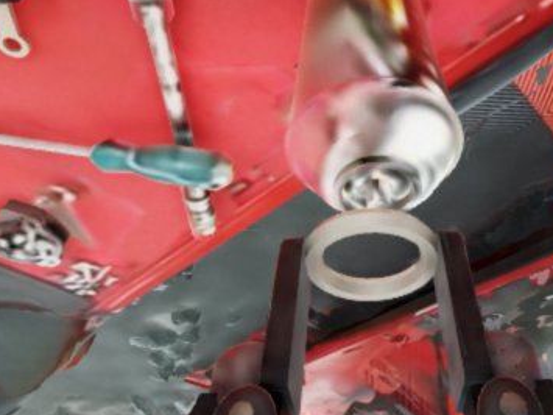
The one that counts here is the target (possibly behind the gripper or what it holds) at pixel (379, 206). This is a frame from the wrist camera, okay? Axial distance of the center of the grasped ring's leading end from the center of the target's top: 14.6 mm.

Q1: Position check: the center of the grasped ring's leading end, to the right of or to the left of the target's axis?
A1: Left

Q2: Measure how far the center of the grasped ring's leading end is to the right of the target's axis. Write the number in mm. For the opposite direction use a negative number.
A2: -3.4

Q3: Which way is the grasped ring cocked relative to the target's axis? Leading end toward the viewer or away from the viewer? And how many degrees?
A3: Away, 1°

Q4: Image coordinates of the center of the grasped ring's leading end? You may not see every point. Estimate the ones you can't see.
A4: (371, 249)

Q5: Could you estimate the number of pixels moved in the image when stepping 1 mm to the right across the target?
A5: 3.1

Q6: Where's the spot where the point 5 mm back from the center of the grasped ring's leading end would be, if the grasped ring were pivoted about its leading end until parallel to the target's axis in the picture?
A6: (372, 264)

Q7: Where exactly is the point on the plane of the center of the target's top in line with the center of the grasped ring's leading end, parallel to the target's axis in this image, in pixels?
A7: (368, 208)
